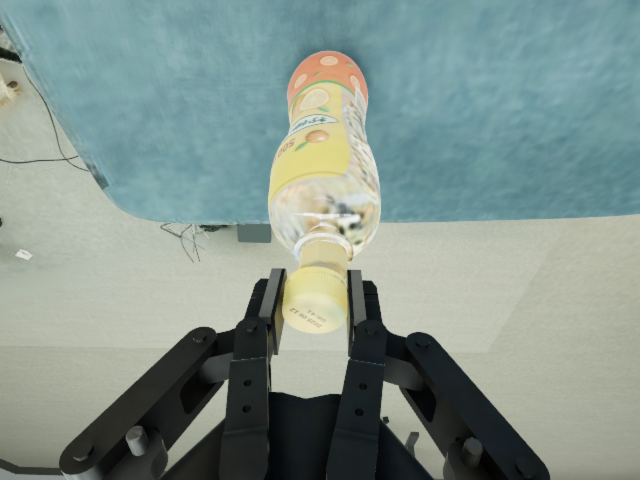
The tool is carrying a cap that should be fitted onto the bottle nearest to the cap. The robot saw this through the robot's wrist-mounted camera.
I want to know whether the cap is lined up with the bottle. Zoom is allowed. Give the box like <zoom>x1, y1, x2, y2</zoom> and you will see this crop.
<zoom>250, 230, 370, 350</zoom>
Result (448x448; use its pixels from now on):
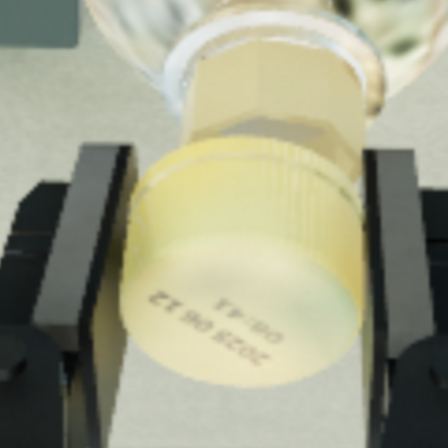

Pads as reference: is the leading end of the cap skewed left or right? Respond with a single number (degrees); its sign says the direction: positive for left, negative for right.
0

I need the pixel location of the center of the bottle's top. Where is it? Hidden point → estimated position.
[270, 170]

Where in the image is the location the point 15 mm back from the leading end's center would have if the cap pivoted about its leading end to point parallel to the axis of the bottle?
[242, 315]

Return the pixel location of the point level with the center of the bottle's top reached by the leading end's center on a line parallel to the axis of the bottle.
[249, 170]

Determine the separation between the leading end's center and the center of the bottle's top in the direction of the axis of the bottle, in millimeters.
7.6 mm

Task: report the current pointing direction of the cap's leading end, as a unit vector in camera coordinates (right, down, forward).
[0.04, -0.67, 0.74]

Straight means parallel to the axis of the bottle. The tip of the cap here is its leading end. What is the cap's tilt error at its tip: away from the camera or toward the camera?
The tip is off by 4° away from the camera.

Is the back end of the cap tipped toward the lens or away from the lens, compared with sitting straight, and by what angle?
Toward the lens, 4°

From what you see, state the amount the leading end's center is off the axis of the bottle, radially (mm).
2.9 mm
